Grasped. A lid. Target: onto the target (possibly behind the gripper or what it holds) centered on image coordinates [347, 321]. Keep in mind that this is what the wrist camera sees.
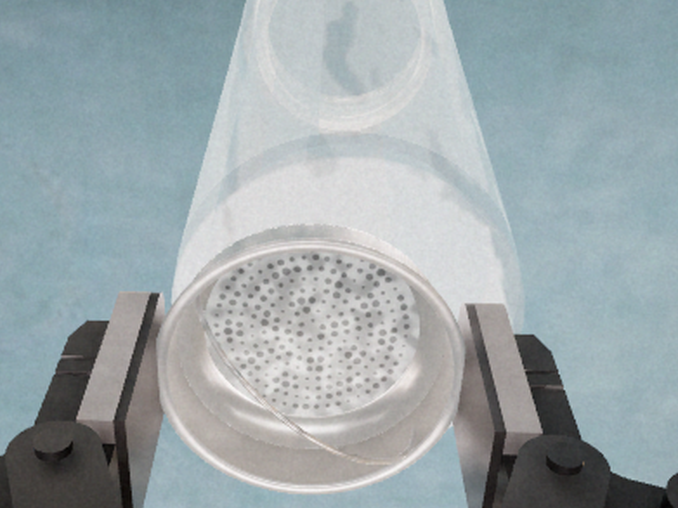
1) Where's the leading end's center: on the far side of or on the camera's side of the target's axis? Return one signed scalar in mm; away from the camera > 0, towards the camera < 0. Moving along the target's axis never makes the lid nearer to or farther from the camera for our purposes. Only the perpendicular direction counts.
-4.4
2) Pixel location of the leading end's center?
[311, 329]
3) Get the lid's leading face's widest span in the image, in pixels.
239
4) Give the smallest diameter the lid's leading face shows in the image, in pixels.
200
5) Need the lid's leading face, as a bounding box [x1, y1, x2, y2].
[192, 222, 431, 422]
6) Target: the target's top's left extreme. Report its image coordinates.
[170, 319]
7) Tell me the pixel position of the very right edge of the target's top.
[525, 324]
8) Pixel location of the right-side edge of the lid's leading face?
[431, 330]
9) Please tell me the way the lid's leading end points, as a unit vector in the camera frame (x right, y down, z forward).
[-0.01, -0.57, 0.82]
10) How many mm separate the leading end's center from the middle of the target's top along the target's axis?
9.6 mm
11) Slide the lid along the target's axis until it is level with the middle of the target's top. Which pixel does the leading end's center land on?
[313, 301]
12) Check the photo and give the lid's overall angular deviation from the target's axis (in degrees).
1
